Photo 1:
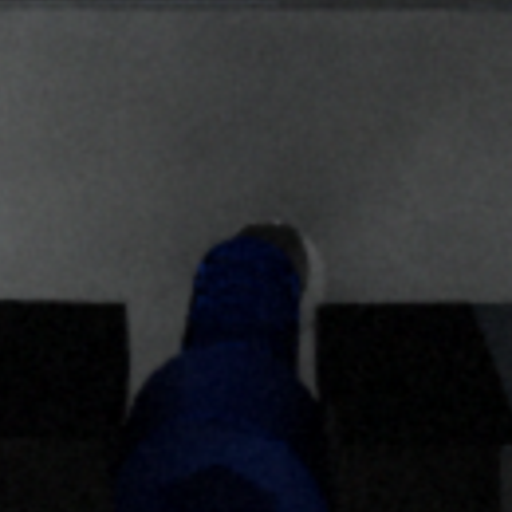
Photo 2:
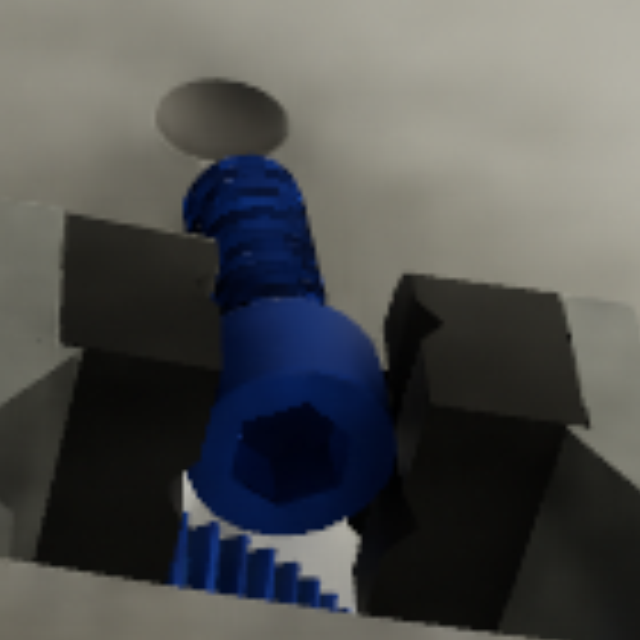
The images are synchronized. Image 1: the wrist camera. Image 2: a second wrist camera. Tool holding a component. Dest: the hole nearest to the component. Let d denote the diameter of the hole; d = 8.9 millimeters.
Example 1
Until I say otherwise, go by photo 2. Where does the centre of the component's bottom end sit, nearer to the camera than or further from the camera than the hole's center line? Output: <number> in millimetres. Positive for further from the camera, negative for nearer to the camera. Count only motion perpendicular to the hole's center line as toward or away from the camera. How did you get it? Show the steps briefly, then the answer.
Leading end at (243, 206), hole at (221, 123)
Gap along the axis ≈ 6.5 mm
Pushed straight in, it lands at (251, 131)
Its miss has a component of 5.0 px further from the camera
Scale that way ≈ 9.01 px/mm
Offset = 5.0 / 9.01 = 0.6 mm
Final answer: +0.6

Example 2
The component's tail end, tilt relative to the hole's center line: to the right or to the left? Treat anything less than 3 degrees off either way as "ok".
right

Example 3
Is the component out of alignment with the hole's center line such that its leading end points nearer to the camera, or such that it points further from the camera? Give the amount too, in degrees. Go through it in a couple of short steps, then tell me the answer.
If it were straight, the component would be seen about 53° from end-on
It's seen about 33° from end-on
Its tail end leans 53 - 33 = 20° nearer to the camera, so its leading end points further from the camera
Final answer: further, 20 degrees
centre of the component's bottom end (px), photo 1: (247, 284)
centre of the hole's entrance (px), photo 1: (270, 280)
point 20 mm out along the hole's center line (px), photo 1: (288, 308)
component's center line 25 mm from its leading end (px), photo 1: (222, 494)
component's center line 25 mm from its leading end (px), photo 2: (286, 427)
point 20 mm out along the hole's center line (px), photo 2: (193, 362)
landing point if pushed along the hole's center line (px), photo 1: (244, 277)
